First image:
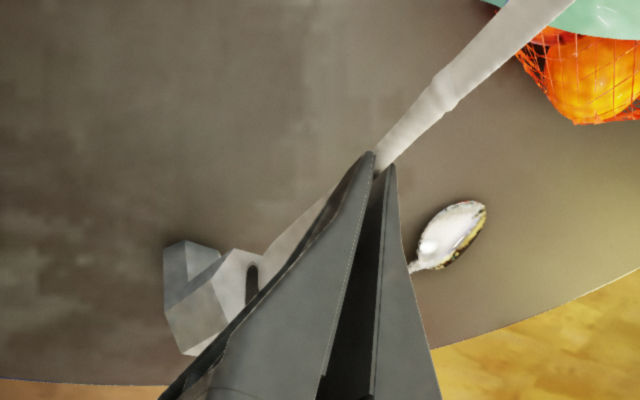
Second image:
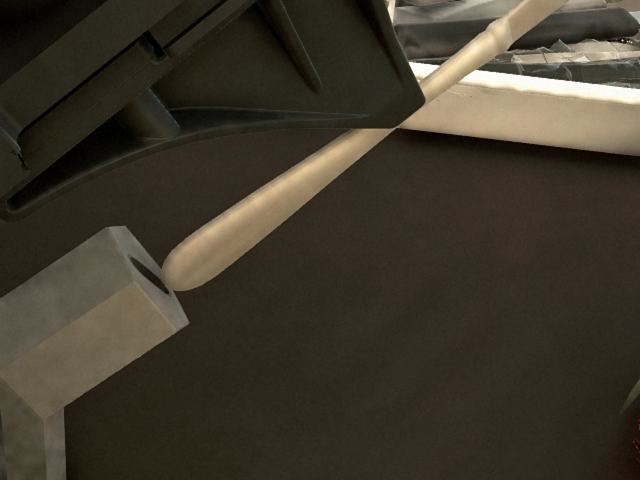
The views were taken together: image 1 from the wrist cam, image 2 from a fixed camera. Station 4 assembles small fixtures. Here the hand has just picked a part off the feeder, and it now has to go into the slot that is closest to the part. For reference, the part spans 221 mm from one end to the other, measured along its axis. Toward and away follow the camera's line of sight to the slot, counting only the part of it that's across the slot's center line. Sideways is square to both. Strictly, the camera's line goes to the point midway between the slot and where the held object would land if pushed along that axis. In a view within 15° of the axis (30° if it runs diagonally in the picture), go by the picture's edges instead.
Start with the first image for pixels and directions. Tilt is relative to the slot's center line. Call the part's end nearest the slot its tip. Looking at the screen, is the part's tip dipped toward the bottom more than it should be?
Yes
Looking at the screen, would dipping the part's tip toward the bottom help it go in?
No
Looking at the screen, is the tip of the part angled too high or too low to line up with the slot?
Too low
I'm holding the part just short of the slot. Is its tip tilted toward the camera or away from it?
Away from the camera.
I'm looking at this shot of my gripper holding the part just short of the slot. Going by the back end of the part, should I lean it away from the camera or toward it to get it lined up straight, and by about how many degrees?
Away from the camera, 1.8°
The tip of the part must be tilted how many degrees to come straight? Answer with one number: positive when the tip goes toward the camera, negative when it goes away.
+1.8°
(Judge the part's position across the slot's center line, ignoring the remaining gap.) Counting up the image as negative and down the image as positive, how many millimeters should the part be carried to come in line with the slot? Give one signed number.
+1 mm
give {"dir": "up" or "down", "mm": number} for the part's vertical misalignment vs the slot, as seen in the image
{"dir": "up", "mm": 1}
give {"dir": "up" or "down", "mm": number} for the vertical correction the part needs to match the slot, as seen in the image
{"dir": "down", "mm": 1}
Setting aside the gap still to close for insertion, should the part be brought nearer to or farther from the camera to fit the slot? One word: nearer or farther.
nearer
